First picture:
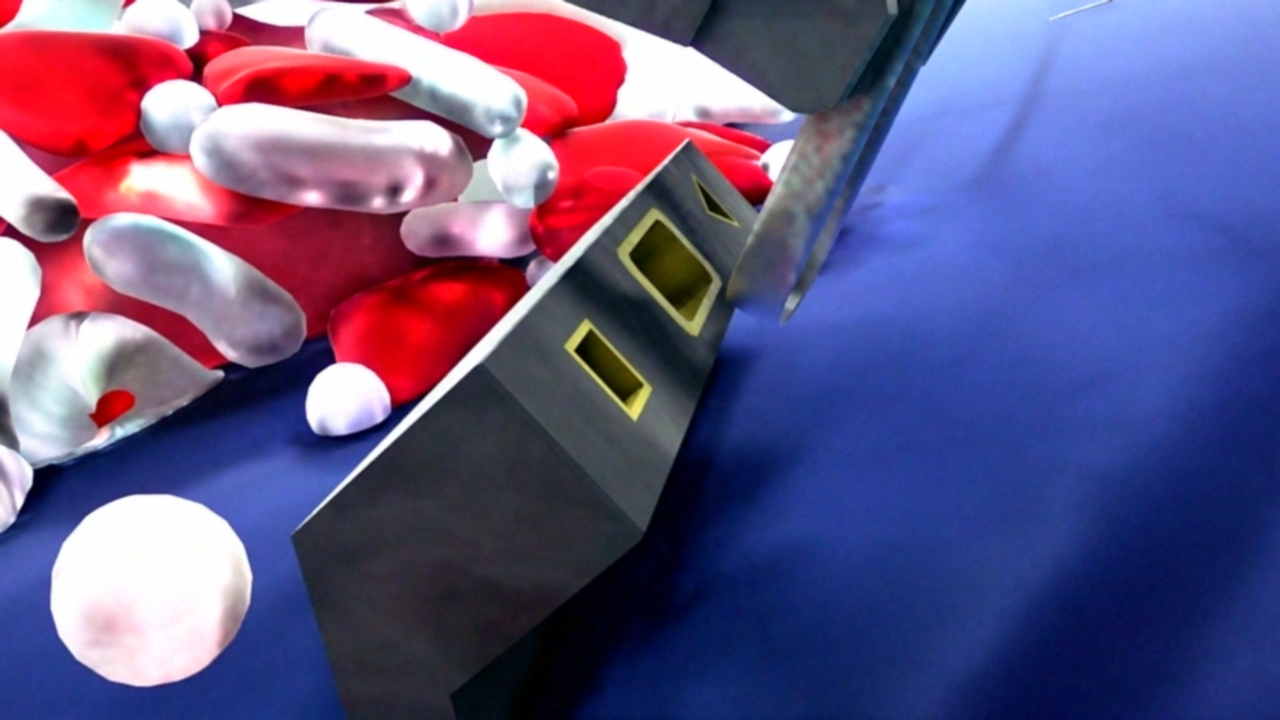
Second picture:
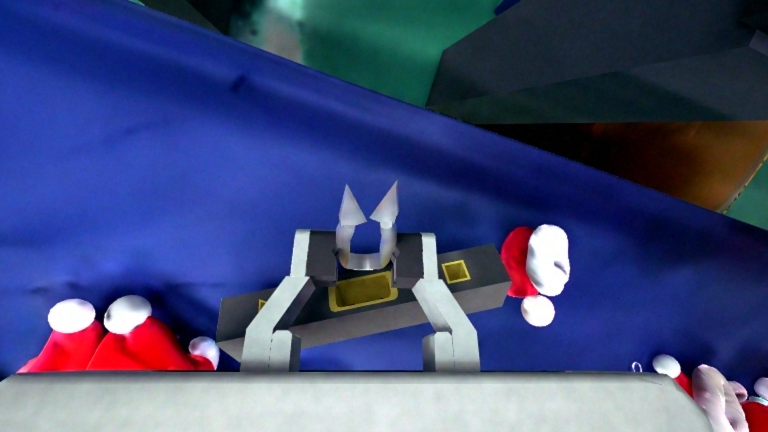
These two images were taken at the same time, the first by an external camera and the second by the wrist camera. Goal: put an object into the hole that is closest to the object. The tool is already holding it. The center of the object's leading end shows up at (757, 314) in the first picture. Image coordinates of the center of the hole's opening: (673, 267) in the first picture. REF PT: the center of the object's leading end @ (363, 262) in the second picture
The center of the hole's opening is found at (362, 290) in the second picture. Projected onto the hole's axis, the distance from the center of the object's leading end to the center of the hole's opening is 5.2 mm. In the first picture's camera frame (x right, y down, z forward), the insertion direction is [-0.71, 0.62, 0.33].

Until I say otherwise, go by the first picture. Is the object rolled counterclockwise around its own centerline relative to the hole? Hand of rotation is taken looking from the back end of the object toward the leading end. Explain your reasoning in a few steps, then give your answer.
Across its leading end, its midline runs from (732, 300) to (782, 328)
Matched to the hole, that would run from (731, 302) to (783, 326)
So it's rolled about 9° clockwise
Answer: no

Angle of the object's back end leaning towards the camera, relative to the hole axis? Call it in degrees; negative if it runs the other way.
8

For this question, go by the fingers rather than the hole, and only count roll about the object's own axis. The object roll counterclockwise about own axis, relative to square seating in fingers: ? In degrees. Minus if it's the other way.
2

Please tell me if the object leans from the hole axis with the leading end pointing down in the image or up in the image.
down
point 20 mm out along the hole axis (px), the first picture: (778, 173)
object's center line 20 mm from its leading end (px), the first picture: (818, 187)
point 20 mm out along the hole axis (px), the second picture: (356, 269)
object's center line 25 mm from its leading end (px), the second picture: (364, 251)
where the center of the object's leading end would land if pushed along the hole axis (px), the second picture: (365, 267)
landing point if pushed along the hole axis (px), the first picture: (729, 337)
